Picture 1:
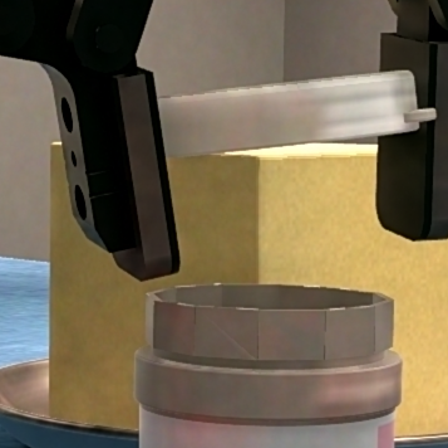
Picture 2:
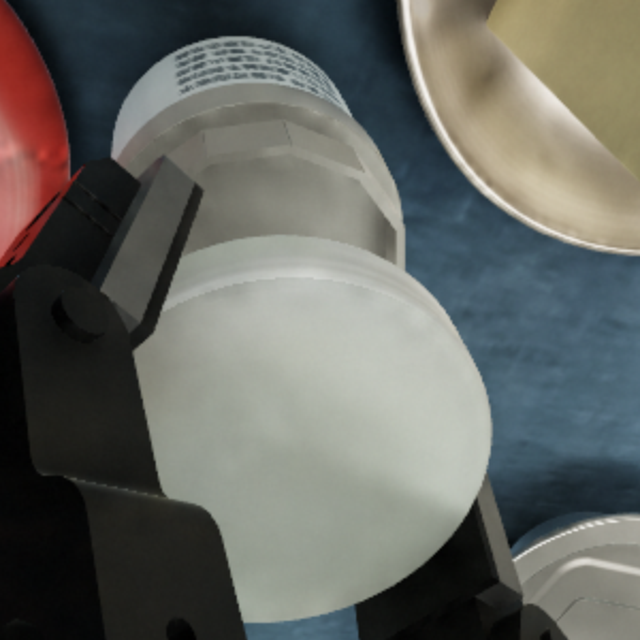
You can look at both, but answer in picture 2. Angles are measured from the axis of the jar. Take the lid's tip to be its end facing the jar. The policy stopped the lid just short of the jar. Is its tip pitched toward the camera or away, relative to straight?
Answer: Its tip is pitched away from the camera.
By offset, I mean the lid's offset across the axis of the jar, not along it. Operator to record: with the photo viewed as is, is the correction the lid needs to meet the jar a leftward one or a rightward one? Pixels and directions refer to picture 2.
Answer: Rightward
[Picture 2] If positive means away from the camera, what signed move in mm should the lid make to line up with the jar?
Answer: -2.0 mm
